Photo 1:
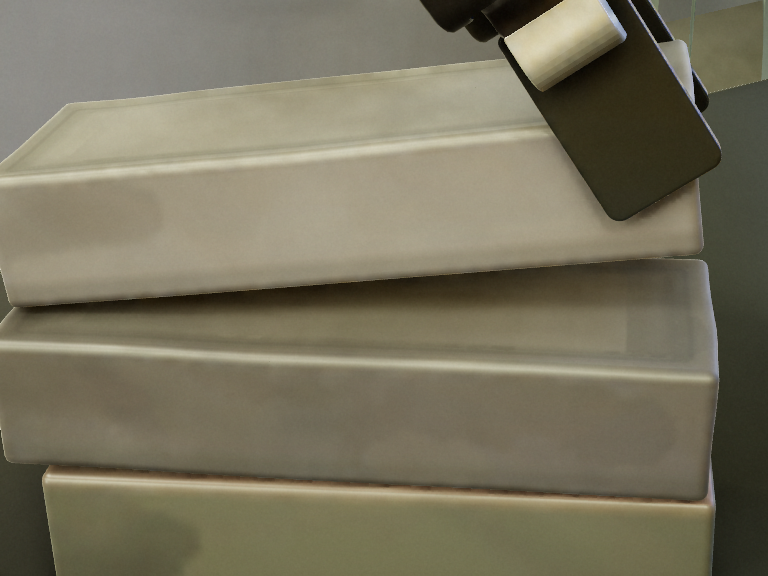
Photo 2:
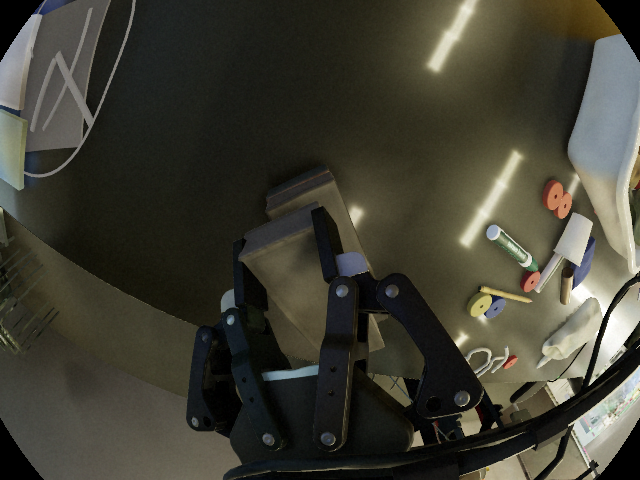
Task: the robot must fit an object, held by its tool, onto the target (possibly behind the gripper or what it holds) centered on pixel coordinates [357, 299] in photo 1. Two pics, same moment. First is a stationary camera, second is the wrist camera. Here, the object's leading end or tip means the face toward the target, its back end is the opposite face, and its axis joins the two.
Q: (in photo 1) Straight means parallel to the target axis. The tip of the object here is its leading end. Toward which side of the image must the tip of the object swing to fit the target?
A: Left
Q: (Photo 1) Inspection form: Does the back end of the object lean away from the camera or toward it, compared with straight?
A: The back end leans 2° away from the camera.
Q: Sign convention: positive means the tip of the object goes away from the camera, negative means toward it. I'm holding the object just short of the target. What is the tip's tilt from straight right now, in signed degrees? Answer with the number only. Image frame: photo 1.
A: -2
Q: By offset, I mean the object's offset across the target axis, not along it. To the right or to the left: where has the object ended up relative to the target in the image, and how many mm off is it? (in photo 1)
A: To the right, 1.7 mm
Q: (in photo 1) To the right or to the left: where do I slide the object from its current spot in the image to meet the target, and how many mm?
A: To the left, 1.7 mm
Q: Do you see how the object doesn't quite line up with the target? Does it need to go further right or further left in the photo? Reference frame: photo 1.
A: It needs to go further left.
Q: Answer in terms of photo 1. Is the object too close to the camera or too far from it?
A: Too far
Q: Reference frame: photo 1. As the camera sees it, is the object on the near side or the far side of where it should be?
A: the far side
